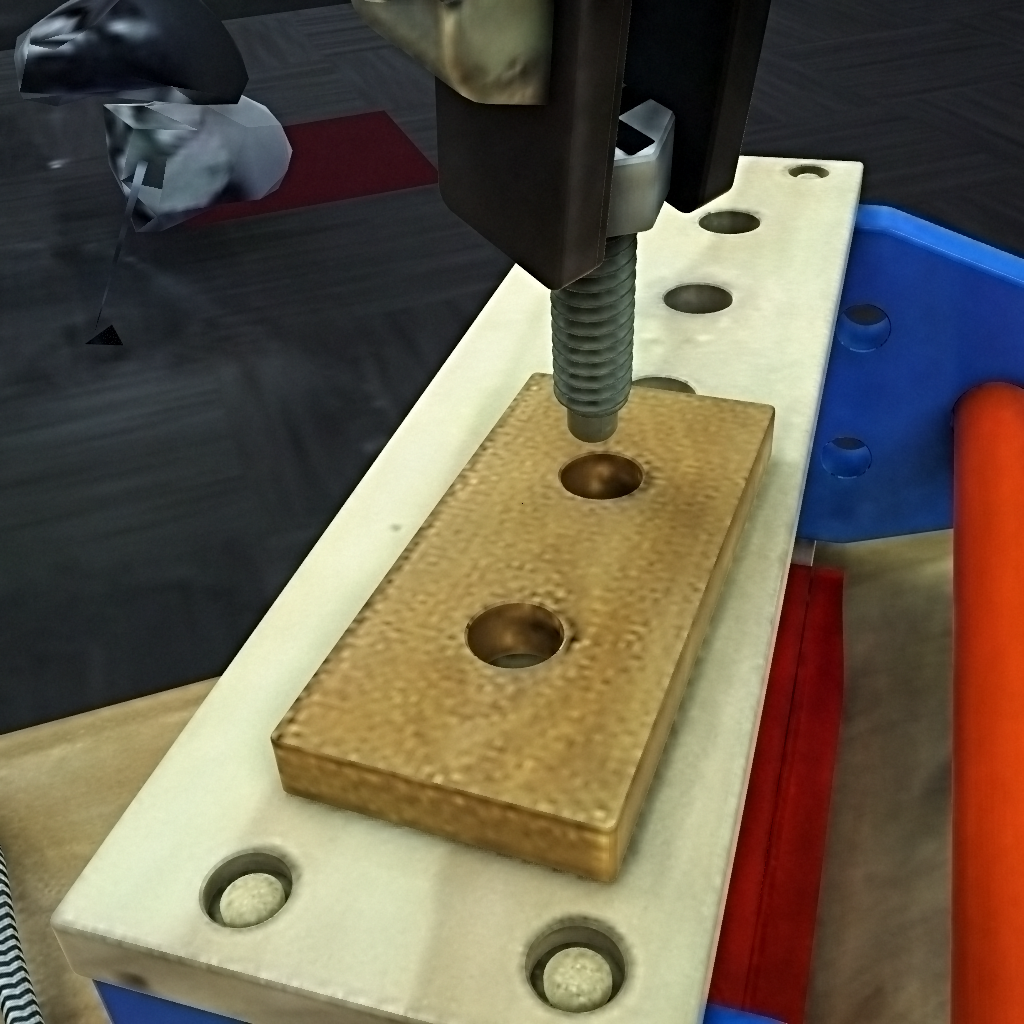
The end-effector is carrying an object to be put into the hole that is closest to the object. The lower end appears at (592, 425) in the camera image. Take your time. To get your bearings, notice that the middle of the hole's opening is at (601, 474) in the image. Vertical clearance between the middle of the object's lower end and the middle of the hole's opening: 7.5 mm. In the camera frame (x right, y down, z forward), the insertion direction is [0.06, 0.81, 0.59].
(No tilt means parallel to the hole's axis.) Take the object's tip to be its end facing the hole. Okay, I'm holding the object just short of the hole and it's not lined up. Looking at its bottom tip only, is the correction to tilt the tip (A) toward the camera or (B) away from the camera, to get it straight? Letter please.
A
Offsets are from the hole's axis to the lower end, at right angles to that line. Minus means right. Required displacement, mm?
-1.2 mm
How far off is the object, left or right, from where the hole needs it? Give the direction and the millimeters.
1.2 mm left
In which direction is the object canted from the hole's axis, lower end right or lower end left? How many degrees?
left, 1 degree
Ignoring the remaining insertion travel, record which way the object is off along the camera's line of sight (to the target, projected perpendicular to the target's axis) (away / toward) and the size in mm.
Away, 1.7 mm
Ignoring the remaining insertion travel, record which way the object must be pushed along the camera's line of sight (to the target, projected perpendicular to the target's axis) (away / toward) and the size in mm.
Toward, 1.7 mm
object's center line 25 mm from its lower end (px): (592, 295)
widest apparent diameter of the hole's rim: 83 px
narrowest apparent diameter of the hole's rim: 46 px
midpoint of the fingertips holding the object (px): (586, 197)
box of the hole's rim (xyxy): [560, 452, 642, 498]
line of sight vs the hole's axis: 56 degrees
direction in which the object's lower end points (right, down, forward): [0.05, 0.61, 0.79]
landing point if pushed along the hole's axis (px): (593, 468)
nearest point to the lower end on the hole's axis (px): (600, 431)
